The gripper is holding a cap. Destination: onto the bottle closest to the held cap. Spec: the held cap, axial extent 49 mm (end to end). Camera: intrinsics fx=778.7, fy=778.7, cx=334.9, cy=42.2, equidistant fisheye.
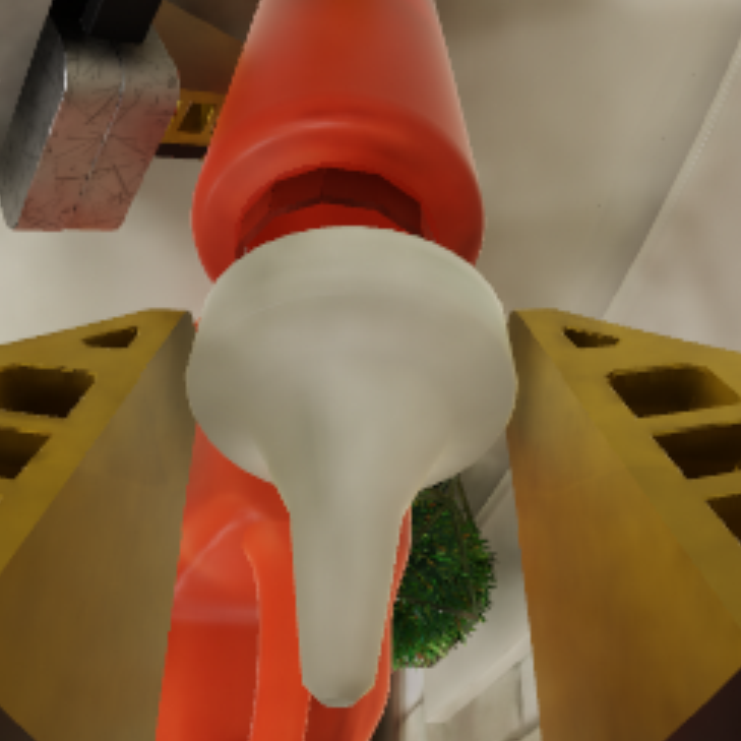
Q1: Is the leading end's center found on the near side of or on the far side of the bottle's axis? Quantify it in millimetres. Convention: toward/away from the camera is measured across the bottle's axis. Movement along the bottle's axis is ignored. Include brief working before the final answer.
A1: Leading end at (352, 342), bottle at (334, 281)
Gap along the axis ≈ 26.0 mm
Pushed straight on, it lands at (354, 226)
Its miss has a component of 55.1 px to the near side
Scale that way ≈ 4.75 px/mm
Offset = 55.1 / 4.75 = 11.6 mm
=> 11.6 mm to the near side

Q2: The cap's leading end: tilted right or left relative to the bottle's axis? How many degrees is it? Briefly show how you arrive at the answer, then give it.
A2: Leading end at (352, 342)
30 mm back along its center line: (344, 534)
If it were straight, that would be at (349, 536)
The difference has a component of 5.0 px left
At about 9.67 px/mm, that's 5.0 / 9.67 = 0.5 mm
Its back end leans asin(0.5 / 30) = 1° that way, so its leading end points right
=> 1° right

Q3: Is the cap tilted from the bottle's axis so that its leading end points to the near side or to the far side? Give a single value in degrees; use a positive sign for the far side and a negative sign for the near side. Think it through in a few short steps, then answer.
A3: If it were straight, the cap would be seen about 45° from end-on
It's seen about 45° from end-on
Its back end leans 45 - 45 = 0°
=> 0

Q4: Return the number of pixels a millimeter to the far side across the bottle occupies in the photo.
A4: 4.5
